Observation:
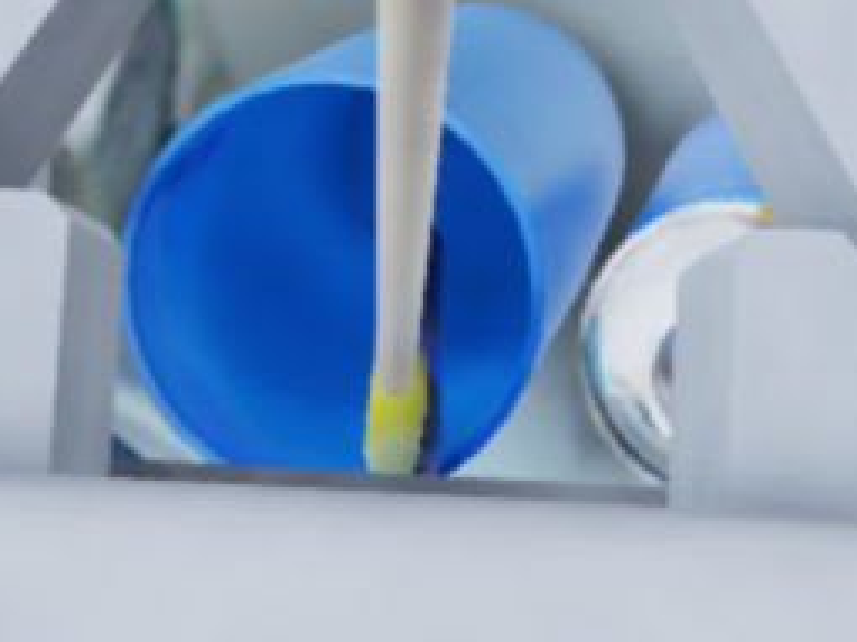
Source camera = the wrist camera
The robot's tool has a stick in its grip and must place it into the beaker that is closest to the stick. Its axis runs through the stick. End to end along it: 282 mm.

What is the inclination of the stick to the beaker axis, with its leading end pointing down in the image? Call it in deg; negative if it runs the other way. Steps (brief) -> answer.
Leading end at [395, 379]
50 mm back along its center line: [398, 325]
If it were straight, that would be at [324, 471]
The difference has a component of 139.4 px up in the image
At about 7.26 px/mm, that's 139.4 / 7.26 = 19.2 mm
Its back end leans asin(19.2 / 50) = 23° that way, so its leading end points down in the image
Final answer: 23

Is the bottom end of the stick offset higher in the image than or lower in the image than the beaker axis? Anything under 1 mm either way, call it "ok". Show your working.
Leading end at [395, 379], beaker at [327, 289]
Gap along the axis ≈ 23.1 mm
Pushed straight in, it lands at [421, 345]
Its miss has a component of 52.2 px down in the image
Scale that way ≈ 5.92 px/mm
Offset = 52.2 / 5.92 = 8.8 mm
Final answer: lower
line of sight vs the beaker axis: 18 deg
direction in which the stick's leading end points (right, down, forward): [-0.03, 0.37, 0.93]
